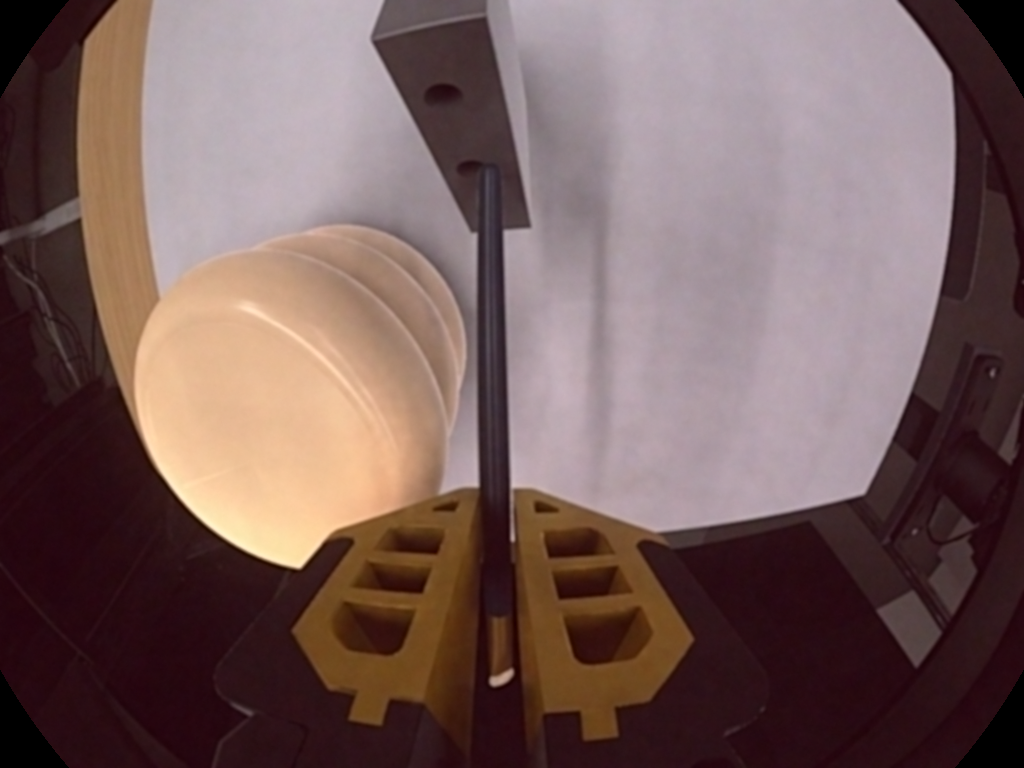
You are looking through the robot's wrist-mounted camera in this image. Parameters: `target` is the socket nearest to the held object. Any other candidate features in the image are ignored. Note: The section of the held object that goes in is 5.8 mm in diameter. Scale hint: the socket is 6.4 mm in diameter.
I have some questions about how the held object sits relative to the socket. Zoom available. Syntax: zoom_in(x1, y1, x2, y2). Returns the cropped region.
zoom_in(350, 70, 580, 300)
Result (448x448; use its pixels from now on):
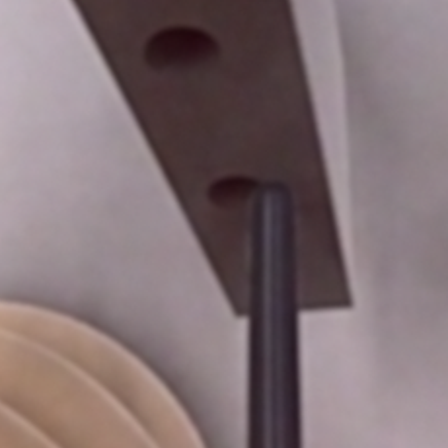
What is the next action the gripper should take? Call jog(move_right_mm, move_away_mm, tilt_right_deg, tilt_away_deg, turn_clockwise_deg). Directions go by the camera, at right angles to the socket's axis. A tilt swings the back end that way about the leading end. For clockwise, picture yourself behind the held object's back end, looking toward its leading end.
jog(-3.5, 6.5, -1, -25, 0)
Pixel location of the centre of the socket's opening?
x=237, y=194
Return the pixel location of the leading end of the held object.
x=272, y=181
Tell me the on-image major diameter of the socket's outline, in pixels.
62
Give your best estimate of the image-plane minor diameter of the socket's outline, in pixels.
35
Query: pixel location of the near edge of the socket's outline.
x=237, y=175
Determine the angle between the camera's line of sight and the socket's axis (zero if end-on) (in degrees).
53
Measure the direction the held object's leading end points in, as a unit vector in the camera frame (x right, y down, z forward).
[0.00, -0.95, -0.32]
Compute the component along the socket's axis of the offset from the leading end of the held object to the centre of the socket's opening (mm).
3
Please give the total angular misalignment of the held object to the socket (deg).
25
